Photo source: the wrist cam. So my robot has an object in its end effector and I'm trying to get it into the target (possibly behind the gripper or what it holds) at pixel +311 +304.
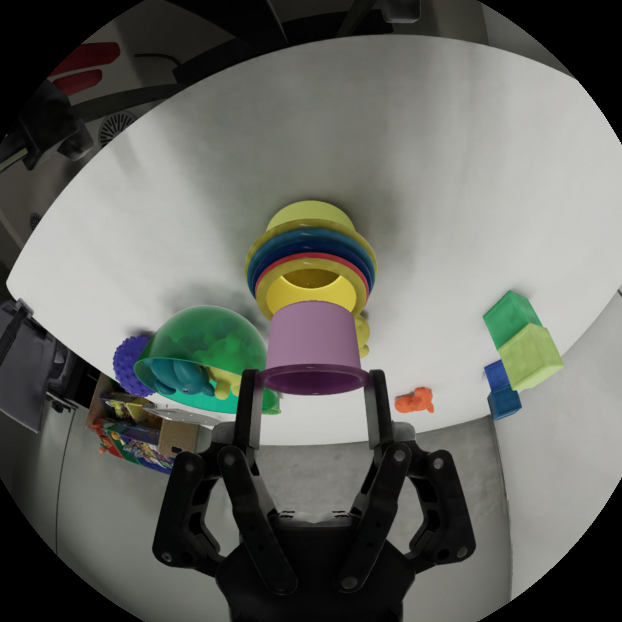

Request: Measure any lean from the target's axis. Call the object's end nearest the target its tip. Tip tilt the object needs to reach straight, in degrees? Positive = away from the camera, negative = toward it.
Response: +8°
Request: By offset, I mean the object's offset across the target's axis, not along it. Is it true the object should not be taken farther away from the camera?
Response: Yes
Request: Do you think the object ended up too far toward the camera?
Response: No
